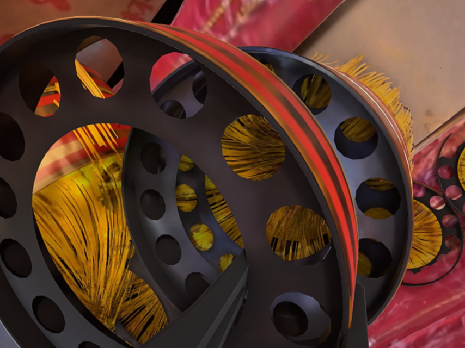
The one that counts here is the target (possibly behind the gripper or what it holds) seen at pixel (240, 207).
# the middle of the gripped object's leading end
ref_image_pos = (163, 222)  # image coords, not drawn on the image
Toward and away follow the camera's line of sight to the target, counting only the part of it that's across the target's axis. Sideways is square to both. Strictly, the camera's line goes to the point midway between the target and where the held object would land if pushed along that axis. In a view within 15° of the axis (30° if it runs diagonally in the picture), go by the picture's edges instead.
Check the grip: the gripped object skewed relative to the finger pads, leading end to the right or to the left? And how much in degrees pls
0 degrees
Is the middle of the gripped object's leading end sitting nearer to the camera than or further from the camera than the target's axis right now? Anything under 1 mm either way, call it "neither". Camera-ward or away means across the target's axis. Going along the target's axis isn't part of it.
further
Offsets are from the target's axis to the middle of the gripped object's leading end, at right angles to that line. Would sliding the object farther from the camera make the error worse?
Yes
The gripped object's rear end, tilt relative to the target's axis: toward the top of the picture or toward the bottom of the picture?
down
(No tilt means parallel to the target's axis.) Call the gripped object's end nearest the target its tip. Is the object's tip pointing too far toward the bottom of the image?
No
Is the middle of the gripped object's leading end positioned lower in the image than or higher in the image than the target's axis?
higher
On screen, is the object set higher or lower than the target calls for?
higher
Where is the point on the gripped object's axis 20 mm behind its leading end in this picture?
(132, 246)
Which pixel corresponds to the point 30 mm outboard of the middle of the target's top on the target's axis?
(210, 228)
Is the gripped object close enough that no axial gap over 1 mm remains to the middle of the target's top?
no
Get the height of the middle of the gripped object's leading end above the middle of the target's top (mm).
38
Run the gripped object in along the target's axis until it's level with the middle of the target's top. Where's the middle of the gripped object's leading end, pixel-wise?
(208, 198)
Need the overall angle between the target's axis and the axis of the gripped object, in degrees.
8
